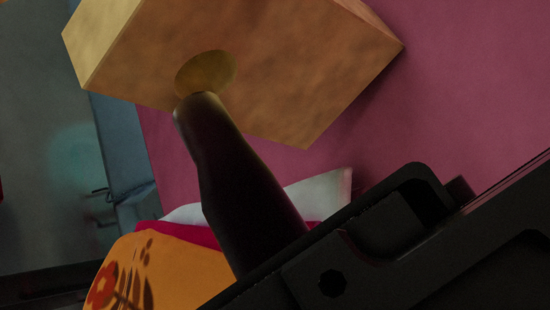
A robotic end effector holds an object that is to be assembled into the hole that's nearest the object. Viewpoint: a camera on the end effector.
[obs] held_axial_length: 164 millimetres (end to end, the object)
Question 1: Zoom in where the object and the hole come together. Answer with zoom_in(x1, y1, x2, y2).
zoom_in(30, 0, 310, 280)
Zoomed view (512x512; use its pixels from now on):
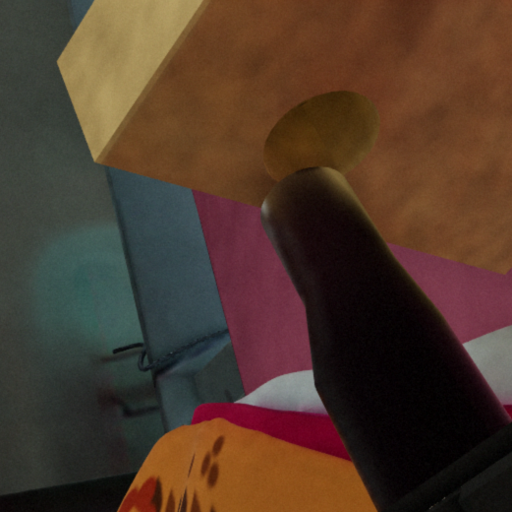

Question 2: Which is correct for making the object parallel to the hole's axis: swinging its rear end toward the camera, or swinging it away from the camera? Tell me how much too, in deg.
away, 5°

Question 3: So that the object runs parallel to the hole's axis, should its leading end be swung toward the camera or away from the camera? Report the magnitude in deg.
toward, 5°

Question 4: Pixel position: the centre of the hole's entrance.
(322,141)

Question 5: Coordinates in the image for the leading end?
(304,202)

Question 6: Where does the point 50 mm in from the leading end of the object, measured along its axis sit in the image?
(412,405)

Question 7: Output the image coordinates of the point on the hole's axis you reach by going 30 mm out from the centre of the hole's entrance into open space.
(385,251)

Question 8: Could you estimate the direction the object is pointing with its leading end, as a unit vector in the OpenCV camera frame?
[-0.42, -0.68, 0.60]

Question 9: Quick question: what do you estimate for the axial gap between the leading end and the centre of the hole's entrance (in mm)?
11 mm

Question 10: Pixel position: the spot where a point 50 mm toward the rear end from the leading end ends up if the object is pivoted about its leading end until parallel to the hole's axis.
(417,417)

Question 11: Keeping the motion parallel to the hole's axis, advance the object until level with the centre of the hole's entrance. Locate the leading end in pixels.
(283,161)
